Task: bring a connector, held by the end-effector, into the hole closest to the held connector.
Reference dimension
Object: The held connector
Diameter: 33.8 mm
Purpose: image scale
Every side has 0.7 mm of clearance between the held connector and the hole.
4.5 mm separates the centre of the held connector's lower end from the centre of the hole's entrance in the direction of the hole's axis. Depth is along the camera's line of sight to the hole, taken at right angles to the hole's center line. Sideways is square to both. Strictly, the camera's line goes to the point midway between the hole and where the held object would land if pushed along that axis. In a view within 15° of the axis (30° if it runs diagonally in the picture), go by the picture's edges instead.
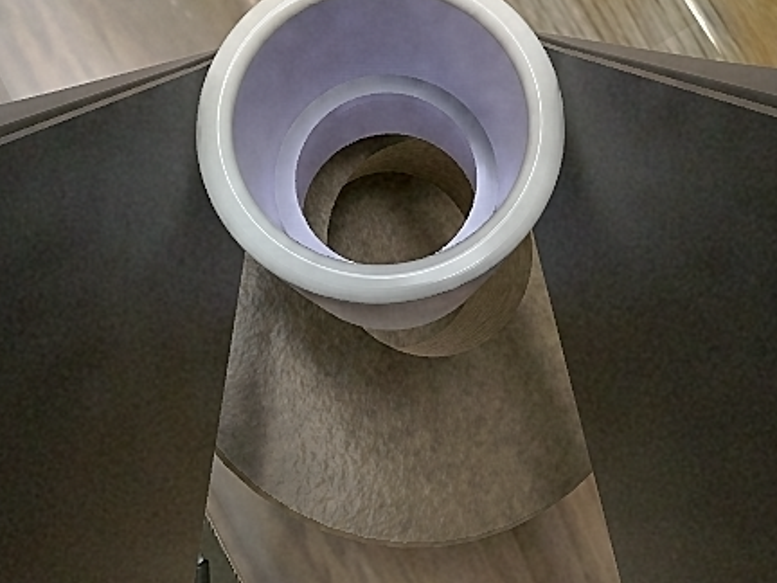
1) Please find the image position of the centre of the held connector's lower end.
(390, 217)
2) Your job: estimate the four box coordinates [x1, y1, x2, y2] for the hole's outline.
[326, 139, 532, 355]
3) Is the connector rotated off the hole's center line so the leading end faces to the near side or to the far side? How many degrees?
far side, 12°
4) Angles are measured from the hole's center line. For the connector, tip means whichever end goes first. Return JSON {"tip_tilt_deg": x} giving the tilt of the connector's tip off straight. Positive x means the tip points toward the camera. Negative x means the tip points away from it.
{"tip_tilt_deg": -12}
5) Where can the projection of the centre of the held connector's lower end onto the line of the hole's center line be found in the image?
(442, 240)
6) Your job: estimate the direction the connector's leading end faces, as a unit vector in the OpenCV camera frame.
[0.02, 0.31, 0.95]
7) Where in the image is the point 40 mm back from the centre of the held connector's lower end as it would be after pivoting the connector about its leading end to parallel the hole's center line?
(492, 160)
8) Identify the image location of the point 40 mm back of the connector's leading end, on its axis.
(380, 127)
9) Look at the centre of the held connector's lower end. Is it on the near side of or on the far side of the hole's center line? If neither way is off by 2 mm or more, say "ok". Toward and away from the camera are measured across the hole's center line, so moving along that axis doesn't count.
near side
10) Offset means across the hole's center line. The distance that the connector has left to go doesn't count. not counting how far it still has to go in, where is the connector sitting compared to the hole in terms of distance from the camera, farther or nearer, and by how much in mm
nearer, 6.4 mm
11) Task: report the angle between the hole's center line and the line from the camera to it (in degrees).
19°
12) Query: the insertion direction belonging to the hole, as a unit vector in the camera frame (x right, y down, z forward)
[-0.25, 0.24, 0.94]
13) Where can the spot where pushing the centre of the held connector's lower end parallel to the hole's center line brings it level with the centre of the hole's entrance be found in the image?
(383, 221)
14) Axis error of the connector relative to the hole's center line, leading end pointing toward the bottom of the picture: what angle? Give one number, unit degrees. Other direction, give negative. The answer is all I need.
10
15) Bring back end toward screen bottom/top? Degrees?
Toward screen bottom, 10°
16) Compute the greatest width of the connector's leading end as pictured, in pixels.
217 px
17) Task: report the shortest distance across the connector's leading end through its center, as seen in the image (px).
212 px
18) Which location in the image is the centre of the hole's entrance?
(433, 243)
